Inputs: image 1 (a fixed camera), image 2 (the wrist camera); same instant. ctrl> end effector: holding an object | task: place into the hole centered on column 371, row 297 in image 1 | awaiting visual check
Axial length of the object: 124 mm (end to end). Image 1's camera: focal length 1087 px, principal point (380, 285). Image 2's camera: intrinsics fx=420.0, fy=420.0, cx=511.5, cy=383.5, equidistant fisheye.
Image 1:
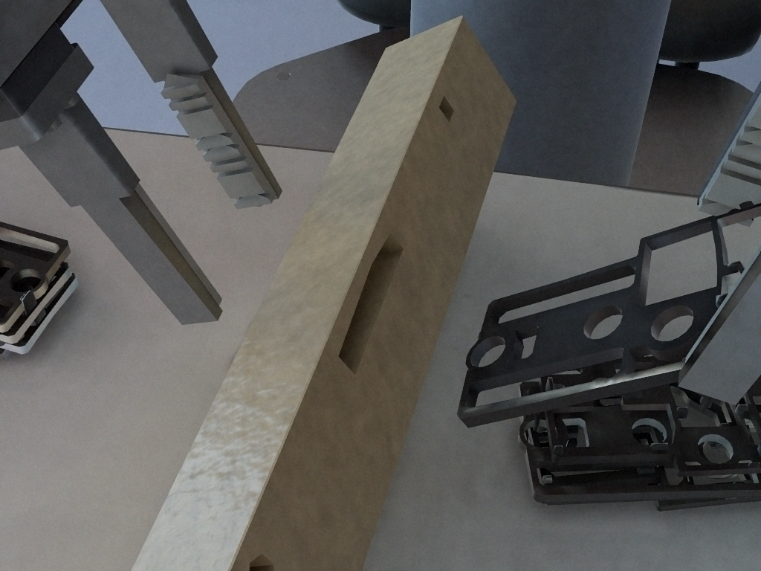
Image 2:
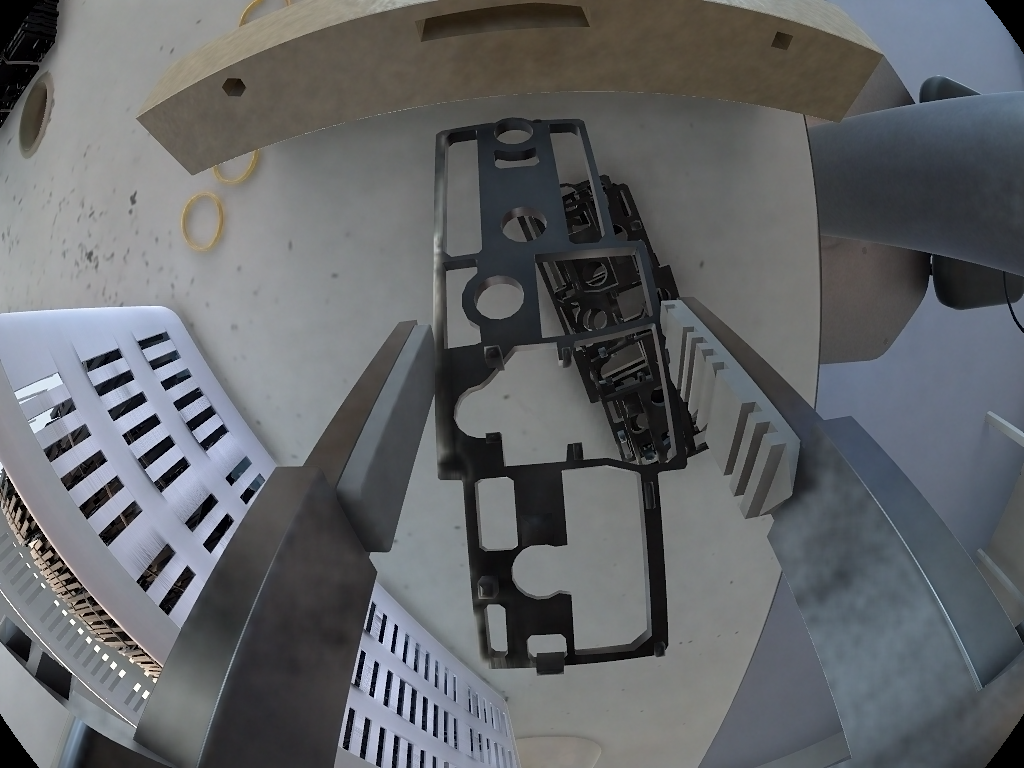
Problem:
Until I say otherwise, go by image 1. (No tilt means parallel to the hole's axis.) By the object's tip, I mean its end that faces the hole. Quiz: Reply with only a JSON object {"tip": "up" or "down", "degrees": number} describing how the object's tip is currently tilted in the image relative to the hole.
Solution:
{"tip": "down", "degrees": 2.4}

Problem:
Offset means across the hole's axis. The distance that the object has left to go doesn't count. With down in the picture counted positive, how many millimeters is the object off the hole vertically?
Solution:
20.9 mm

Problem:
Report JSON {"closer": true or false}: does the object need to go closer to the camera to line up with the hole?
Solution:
{"closer": true}
